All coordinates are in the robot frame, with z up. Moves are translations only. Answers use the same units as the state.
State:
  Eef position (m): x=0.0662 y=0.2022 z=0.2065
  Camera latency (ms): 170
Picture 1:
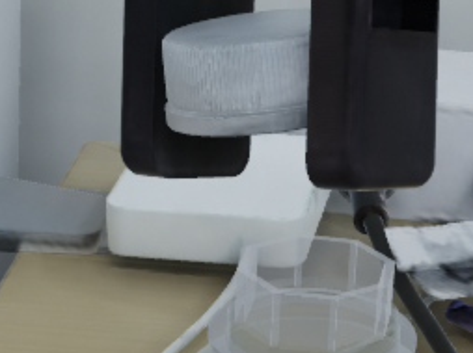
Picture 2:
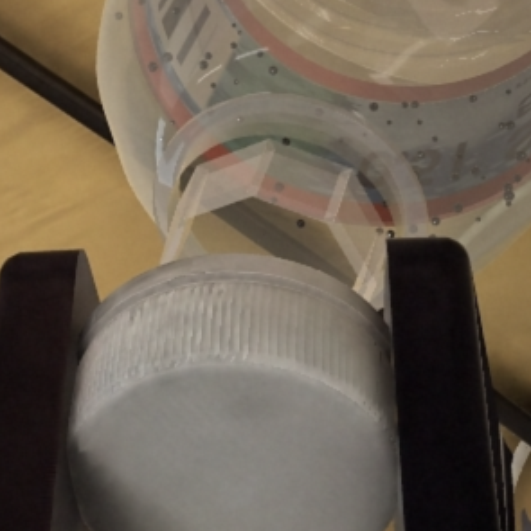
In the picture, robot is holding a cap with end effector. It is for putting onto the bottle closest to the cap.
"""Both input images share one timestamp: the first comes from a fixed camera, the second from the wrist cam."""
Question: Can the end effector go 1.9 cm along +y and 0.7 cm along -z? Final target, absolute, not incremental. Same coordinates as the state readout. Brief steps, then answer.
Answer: Now at x=0.0662 y=0.2022 z=0.2065
Move by x=0.0000 y=0.0190 z=-0.0070
x: 0.0662 + 0.0000 = 0.0662
y: 0.2022 + 0.0190 = 0.2212
z: 0.2065 - 0.0070 = 0.1995
Answer: x=0.0662 y=0.2212 z=0.1995

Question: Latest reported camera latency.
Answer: 170 ms

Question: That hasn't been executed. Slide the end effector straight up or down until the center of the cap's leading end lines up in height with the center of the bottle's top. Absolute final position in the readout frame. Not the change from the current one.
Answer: x=0.0662 y=0.2022 z=0.1818
